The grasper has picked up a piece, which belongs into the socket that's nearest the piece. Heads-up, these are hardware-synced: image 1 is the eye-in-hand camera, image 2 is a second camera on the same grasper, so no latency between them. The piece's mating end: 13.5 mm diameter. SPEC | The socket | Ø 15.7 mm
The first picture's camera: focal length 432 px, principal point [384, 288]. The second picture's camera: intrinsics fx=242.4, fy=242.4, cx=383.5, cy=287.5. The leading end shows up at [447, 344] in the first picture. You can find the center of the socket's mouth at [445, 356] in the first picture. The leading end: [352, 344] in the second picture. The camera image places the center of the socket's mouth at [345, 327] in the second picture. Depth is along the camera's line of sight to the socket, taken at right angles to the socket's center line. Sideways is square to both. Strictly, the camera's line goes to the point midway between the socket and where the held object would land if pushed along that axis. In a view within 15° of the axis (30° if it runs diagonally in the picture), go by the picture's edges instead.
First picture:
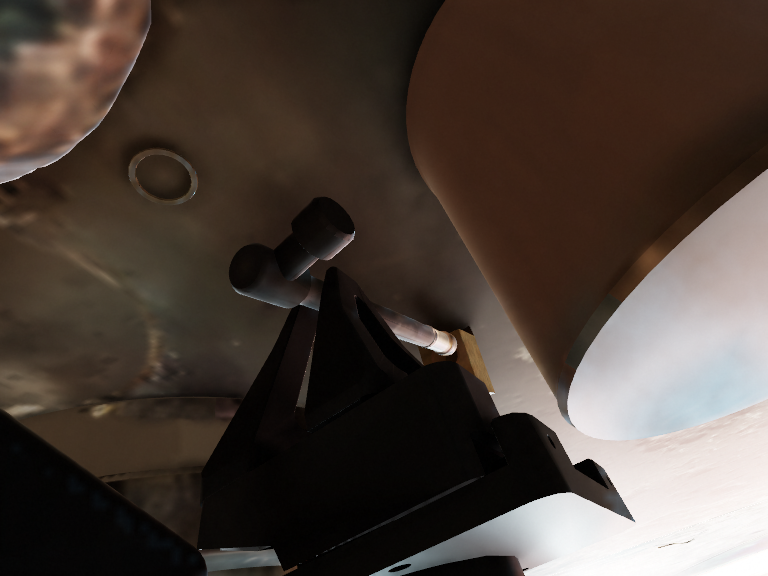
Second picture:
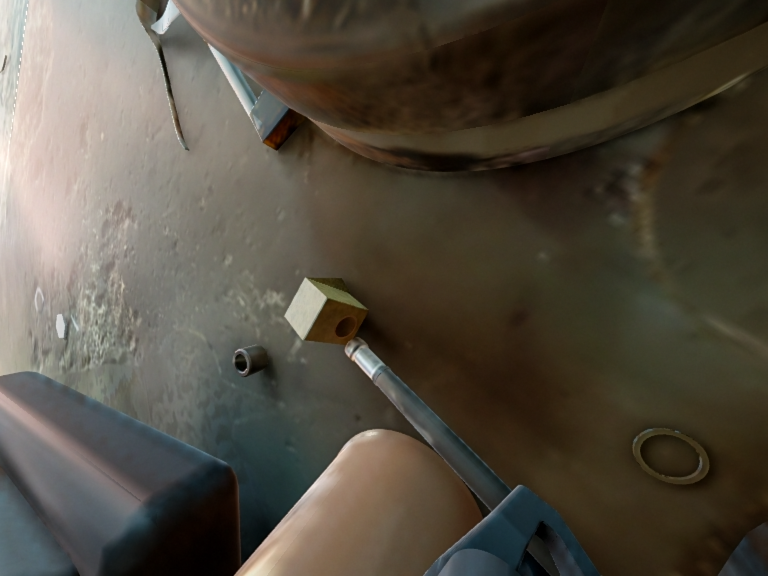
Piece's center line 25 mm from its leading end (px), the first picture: [429, 338]
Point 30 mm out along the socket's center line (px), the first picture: [424, 349]
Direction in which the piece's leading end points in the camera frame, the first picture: [0.50, 0.26, 0.83]
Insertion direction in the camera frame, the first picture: [0.50, 0.25, 0.83]
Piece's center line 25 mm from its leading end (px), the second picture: [376, 369]
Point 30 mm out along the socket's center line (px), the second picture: [373, 354]
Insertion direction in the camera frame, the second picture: [-0.64, -0.43, 0.63]
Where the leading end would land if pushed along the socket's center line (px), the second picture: [344, 336]
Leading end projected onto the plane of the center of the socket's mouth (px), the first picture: [453, 347]
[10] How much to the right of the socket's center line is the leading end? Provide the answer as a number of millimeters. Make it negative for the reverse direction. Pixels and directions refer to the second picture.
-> -4.9
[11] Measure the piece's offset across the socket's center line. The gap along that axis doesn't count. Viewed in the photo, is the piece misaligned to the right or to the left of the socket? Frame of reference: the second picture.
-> Left
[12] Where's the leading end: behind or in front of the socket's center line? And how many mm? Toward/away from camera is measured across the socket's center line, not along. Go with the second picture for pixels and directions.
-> 5.6 mm behind
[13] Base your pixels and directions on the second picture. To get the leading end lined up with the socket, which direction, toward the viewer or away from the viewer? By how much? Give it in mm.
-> 5.6 mm toward
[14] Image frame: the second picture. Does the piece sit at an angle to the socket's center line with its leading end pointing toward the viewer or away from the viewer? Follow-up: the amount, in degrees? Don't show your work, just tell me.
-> 1° toward
